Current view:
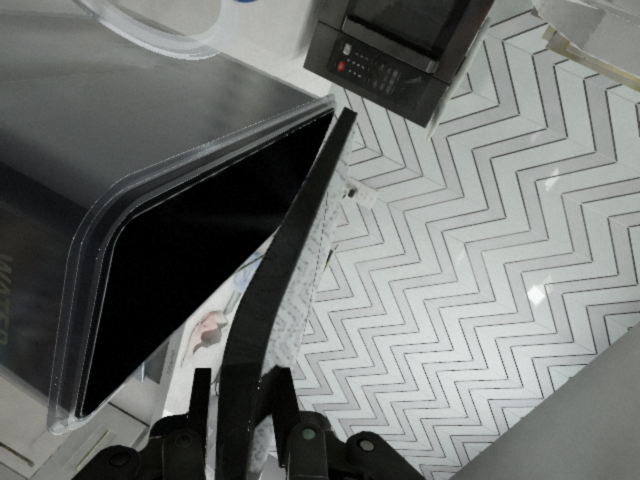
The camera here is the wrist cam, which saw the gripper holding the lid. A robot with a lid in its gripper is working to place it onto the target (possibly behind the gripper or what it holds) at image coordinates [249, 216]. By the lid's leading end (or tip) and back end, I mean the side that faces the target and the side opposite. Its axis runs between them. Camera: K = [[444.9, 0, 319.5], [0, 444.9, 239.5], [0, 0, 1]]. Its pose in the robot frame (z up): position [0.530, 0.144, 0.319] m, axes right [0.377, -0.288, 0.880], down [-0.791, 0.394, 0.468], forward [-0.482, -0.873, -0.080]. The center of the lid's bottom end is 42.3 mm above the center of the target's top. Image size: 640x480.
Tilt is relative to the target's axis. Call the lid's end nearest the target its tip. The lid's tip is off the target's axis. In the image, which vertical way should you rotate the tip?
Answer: Up

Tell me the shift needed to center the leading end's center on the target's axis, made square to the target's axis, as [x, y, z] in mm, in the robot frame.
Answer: [5.4, -2.9, 0.0]

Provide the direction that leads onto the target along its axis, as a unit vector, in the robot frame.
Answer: [0.00, 0.00, -1.00]

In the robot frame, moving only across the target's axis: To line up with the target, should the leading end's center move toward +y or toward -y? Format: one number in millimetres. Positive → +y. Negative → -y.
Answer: -3

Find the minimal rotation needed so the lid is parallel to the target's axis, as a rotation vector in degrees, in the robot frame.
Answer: [-8, -13, 0]

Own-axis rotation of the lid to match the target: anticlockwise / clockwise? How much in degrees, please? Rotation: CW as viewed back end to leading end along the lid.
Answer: 4 deg clockwise
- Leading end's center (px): [300, 254]
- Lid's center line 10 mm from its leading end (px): [315, 257]
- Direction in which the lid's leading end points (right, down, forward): [-0.97, -0.22, 0.07]
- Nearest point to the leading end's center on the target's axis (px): [304, 246]
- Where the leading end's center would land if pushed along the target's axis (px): [244, 224]
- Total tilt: 15 deg
